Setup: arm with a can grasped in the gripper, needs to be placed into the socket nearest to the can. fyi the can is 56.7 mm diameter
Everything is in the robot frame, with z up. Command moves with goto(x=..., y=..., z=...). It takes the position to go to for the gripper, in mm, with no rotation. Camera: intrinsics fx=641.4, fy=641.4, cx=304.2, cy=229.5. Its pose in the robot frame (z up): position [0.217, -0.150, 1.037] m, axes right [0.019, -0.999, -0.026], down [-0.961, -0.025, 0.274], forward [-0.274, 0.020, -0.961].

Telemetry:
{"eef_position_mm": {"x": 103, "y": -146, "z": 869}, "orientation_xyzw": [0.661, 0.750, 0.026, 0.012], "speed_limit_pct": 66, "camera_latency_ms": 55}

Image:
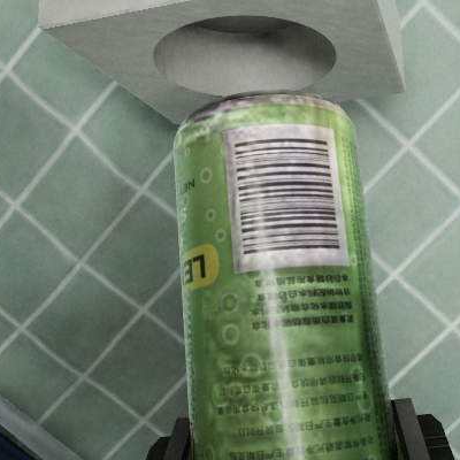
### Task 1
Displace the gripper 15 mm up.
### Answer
goto(x=103, y=-146, z=884)

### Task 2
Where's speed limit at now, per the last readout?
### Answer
66%

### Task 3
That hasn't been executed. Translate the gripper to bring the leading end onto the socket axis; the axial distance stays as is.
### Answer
goto(x=101, y=-141, z=867)
